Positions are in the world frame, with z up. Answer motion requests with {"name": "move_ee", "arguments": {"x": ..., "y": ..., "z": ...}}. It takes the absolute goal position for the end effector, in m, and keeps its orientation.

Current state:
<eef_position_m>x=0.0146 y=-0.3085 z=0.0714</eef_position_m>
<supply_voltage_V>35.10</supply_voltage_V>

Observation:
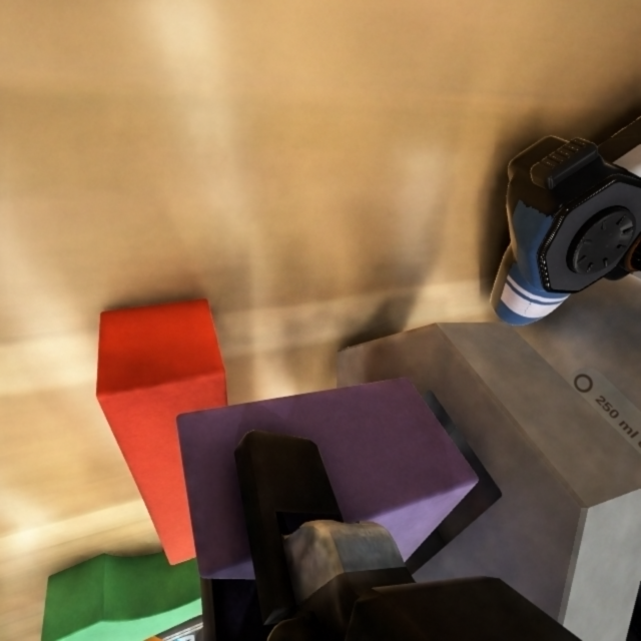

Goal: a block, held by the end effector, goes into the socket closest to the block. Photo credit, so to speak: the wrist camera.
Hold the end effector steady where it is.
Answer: {"name": "move_ee", "arguments": {"x": 0.0146, "y": -0.3085, "z": 0.0714}}
